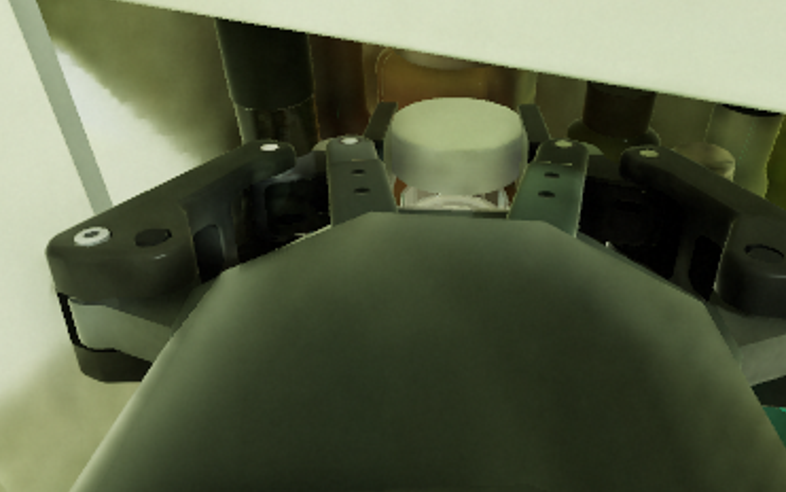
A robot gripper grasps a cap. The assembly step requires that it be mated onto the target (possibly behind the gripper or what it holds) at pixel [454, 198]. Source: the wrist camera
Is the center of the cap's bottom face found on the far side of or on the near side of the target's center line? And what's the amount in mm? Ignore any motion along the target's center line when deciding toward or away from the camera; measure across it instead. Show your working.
Bottom at [456, 162], target at [454, 198]
Gap along the axis ≈ 13.4 mm
Pushed straight on, it lands at [455, 198]
Its miss has a component of 0.4 px to the near side
Scale that way ≈ 1.81 px/mm
Offset = 0.4 / 1.81 = 0.2 mm
Answer: Near side, 0.2 mm
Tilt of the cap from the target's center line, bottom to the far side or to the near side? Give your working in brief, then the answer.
Bottom at [456, 162]
10 mm back along its center line: [456, 132]
If it were straight, that would be at [456, 133]
The difference has a component of 1.3 px to the far side
At about 1.63 px/mm, that's 1.3 / 1.63 = 0.8 mm
Its top leans asin(0.8 / 10) = 5° that way, so its bottom points to the near side
Answer: Near side
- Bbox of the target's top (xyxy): [400, 169, 508, 231]
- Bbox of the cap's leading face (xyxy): [390, 135, 522, 196]
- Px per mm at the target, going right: 3.1
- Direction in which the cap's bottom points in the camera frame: [0.00, 0.88, 0.48]
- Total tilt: 5°
